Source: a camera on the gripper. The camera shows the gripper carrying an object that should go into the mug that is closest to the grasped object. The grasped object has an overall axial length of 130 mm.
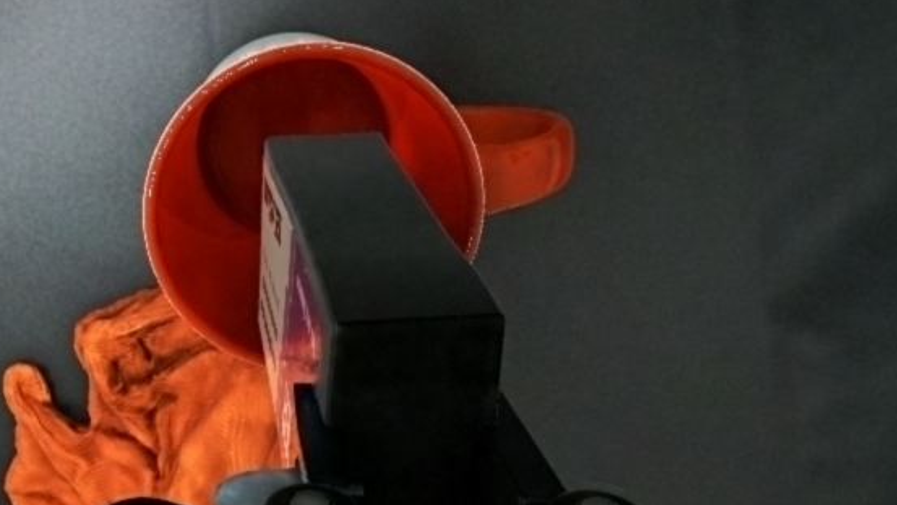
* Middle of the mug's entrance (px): (312, 219)
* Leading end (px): (316, 232)
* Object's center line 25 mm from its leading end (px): (327, 262)
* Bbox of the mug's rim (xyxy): [156, 56, 472, 362]
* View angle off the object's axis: 18 deg
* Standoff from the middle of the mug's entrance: 1 mm
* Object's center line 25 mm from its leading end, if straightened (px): (323, 261)
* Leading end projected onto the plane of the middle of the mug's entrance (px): (315, 231)

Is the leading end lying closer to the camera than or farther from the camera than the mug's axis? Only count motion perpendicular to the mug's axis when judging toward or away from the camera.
Farther

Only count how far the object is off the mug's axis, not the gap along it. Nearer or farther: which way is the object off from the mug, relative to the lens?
Farther

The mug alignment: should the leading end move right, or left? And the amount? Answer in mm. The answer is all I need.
0 mm

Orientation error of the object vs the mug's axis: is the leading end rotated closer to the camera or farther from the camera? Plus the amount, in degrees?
1 deg closer

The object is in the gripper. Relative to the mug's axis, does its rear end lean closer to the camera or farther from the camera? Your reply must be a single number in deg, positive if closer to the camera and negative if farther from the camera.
-1

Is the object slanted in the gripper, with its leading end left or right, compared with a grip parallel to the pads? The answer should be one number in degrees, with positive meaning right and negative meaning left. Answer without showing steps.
-2

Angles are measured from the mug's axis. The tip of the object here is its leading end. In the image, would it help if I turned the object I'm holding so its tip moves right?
Yes

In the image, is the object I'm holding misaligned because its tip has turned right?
No
